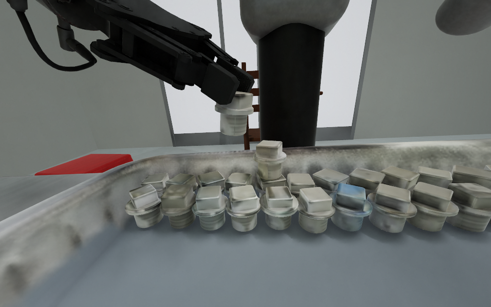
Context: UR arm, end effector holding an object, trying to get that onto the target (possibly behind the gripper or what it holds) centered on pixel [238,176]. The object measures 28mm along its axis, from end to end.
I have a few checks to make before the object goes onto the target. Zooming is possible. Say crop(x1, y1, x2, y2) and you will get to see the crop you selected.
crop(180, 90, 310, 220)
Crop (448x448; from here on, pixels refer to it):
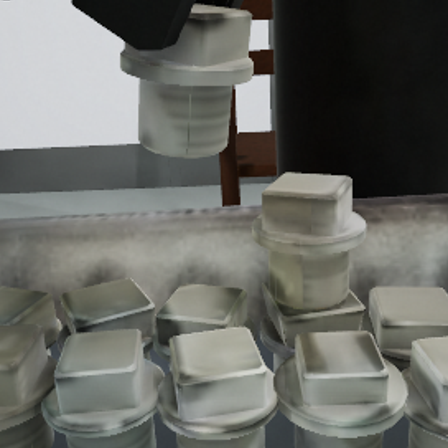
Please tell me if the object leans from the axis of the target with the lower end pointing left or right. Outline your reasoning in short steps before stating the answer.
Lower end at [182, 144]
20 mm back along its center line: [188, 51]
If it were straight, that would be at [175, 49]
The difference has a component of 12.5 px right
At about 4.84 px/mm, that's 12.5 / 4.84 = 2.6 mm
Its top leans asin(2.6 / 20) = 7° that way, so its lower end points left
=> Left
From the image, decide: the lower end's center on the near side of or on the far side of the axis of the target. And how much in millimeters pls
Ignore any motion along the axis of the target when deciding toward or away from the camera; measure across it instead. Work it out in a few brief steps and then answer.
Lower end at [182, 144], target at [202, 299]
Gap along the axis ≈ 40.4 mm
Pushed straight on, it lands at [195, 308]
Its miss has a component of 8.5 px to the near side
Scale that way ≈ 1.92 px/mm
Offset = 8.5 / 1.92 = 4.4 mm
=> Near side, 4.4 mm
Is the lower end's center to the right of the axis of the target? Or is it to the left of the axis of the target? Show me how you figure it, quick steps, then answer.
Lower end at [182, 144], target at [202, 299]
Gap along the axis ≈ 40.4 mm
Pushed straight on, it lands at [195, 308]
Its miss has a component of 7.2 px left
Scale that way ≈ 4.05 px/mm
Offset = 7.2 / 4.05 = 1.8 mm
=> Left
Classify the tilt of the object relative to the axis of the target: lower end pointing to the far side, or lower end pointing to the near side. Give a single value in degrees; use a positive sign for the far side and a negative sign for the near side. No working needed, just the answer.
+6
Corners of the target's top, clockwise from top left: [181, 280], [247, 286], [226, 321], [153, 312]
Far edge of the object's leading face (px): [182, 131]
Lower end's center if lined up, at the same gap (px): [190, 139]
